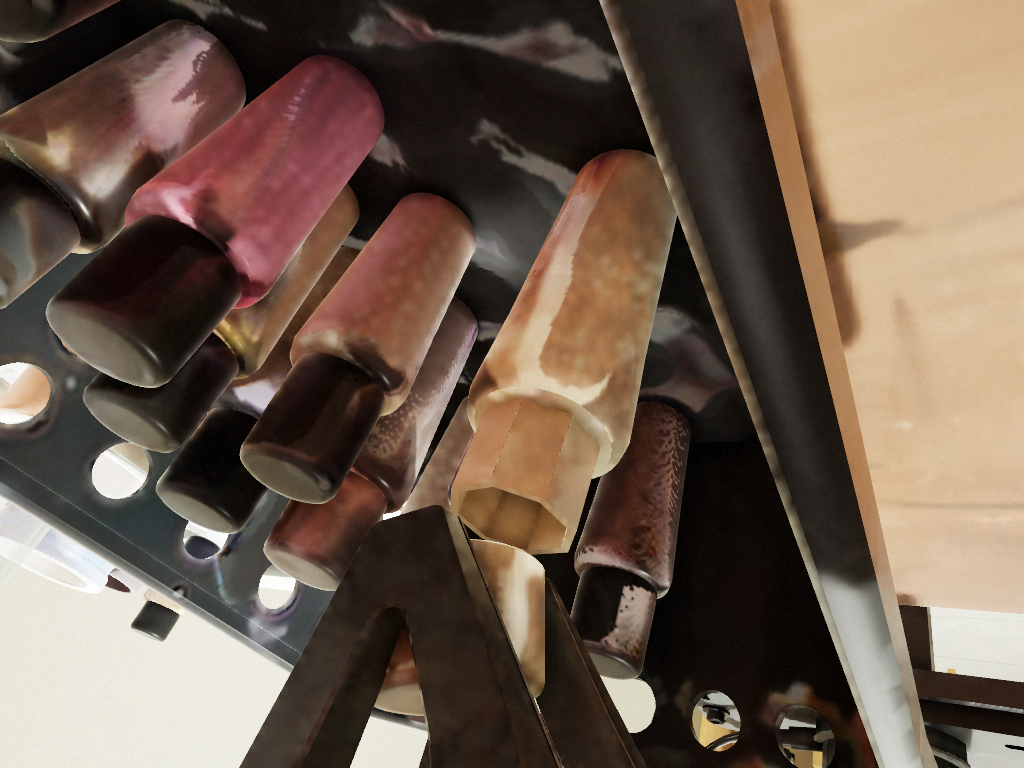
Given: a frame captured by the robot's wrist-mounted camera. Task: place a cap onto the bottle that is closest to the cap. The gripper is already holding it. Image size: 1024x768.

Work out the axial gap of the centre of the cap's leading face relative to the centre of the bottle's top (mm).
7.9 mm

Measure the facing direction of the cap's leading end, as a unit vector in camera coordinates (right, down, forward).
[-0.01, -0.79, 0.62]

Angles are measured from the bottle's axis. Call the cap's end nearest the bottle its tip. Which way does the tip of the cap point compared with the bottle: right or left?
Left

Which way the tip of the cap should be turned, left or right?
It should be turned to the right.

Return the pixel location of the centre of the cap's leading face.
x=461, y=569

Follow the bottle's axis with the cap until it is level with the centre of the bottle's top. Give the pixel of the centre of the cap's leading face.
x=478, y=527

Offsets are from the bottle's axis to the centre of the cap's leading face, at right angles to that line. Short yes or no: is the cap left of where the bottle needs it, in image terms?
Yes

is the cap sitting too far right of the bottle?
no

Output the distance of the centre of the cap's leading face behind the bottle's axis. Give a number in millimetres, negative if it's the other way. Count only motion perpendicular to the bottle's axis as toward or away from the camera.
7.2

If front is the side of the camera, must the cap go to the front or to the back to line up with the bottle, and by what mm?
To the front, 7.2 mm.

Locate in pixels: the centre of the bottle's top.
x=510, y=520
